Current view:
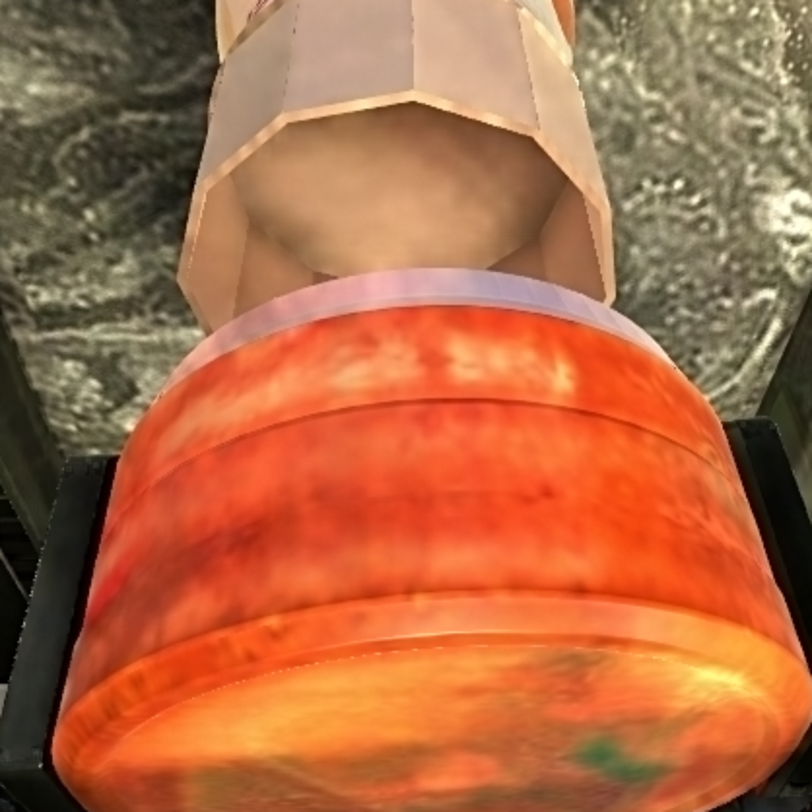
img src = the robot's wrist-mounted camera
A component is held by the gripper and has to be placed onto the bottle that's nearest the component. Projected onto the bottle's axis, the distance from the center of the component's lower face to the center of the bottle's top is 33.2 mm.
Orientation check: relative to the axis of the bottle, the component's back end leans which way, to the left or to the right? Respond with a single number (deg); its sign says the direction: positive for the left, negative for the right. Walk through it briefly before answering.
Leading end at (425, 462)
30 mm back along its center line: (439, 702)
If it were straight, that would be at (431, 696)
The difference has a component of 7.2 px to the right
At about 9.75 px/mm, that's 7.2 / 9.75 = 0.7 mm
Its back end leans asin(0.7 / 30) = 1° that way, so its leading end points to the left
Final answer: -1
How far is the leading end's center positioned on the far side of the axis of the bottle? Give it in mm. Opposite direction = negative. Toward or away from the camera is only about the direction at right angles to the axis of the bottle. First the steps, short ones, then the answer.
Leading end at (425, 462), bottle at (401, 288)
Gap along the axis ≈ 33.2 mm
Pushed straight on, it lands at (420, 284)
Its miss has a component of 3.2 px nearer to the camera
Scale that way ≈ 5.07 px/mm
Offset = 3.2 / 5.07 = 0.6 mm
Final answer: -0.6
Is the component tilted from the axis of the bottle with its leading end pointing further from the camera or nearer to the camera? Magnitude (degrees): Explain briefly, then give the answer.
If it were straight, the component would be seen about 52° from end-on
It's seen about 55° from end-on
Its back end leans 55 - 52 = 3° further from the camera, so its leading end points nearer to the camera
Final answer: 3 degrees nearer
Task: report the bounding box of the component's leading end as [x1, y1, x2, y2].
[147, 264, 692, 589]
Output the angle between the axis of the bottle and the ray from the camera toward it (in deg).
42
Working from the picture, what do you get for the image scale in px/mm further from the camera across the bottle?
5.1
